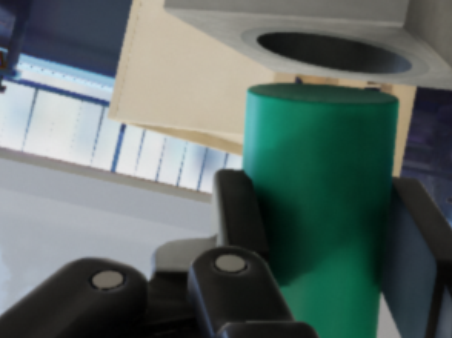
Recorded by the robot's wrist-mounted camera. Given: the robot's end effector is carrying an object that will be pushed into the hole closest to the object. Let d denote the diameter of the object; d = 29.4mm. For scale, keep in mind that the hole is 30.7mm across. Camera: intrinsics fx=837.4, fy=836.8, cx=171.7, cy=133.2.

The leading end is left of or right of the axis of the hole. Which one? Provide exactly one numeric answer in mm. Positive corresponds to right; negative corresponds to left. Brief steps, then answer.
Leading end at [322, 92], hole at [332, 54]
Gap along the axis ≈ 8.3 mm
Pushed straight in, it lands at [330, 51]
Its miss has a component of 3.0 px left
Scale that way ≈ 5.15 px/mm
Offset = 3.0 / 5.15 = 0.6 mm
=> -0.6

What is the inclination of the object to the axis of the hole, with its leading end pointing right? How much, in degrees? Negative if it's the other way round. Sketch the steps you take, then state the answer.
Leading end at [322, 92]
30 mm back along its center line: [310, 239]
If it were straight, that would be at [291, 243]
The difference has a component of 18.1 px right
At about 5.16 px/mm, that's 18.1 / 5.16 = 3.5 mm
Its rear end leans asin(3.5 / 30) = 7° that way, so its leading end points left
=> -7

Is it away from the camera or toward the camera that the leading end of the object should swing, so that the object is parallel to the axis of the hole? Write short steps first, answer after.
If it were straight, the object would be seen about 81° from end-on
It's seen about 97° from end-on
Its rear end leans 97 - 81 = 16° away from the camera, so its leading end points toward the camera
=> Away

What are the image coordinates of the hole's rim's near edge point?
[336, 37]

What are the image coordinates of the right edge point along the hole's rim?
[411, 68]

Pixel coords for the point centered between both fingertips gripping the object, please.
[309, 210]

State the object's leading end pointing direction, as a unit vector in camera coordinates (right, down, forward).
[0.05, -0.98, -0.18]

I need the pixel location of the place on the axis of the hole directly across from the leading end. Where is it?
[324, 94]

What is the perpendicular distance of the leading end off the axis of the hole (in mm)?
2.3 mm
